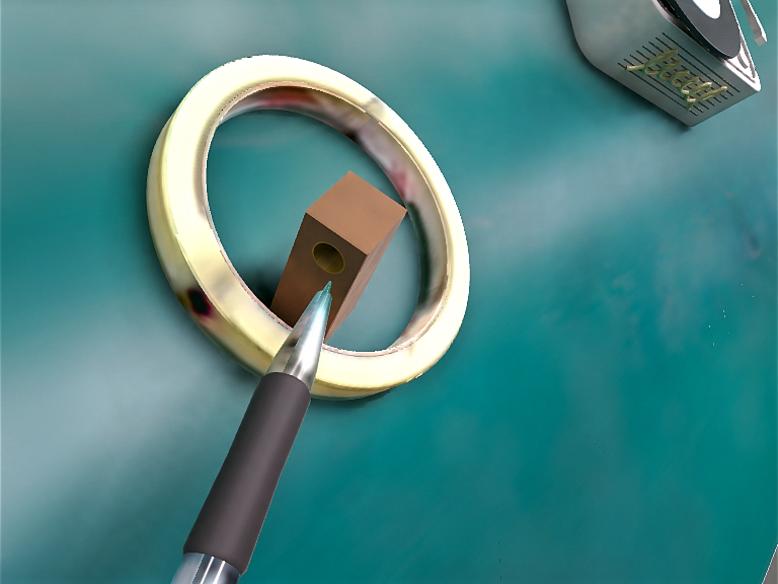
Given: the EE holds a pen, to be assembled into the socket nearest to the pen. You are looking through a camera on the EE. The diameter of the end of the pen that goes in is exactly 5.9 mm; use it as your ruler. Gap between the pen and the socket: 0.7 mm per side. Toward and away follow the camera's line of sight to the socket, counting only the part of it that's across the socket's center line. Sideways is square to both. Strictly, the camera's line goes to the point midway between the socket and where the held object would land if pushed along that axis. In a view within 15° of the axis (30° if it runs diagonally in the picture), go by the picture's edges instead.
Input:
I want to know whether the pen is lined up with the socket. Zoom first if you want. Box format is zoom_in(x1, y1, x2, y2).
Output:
zoom_in(210, 220, 400, 410)
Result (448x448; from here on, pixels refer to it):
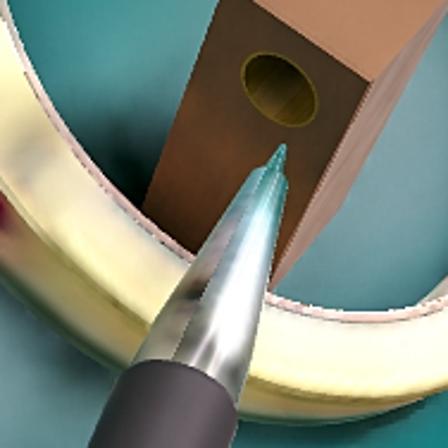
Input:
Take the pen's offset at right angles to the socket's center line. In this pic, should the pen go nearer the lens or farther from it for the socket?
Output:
Farther
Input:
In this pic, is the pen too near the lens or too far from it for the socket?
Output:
Too near
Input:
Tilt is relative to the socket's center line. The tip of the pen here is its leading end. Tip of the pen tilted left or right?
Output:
Left
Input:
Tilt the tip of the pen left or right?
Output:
Right
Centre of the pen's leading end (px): (283, 146)
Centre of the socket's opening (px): (279, 89)
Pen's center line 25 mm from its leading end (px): (185, 383)
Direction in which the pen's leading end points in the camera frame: [0.23, -0.71, 0.67]
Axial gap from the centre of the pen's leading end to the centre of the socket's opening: 0.7 cm
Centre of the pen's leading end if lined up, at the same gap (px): (234, 136)
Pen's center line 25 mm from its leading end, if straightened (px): (107, 340)
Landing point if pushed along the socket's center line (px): (326, 98)
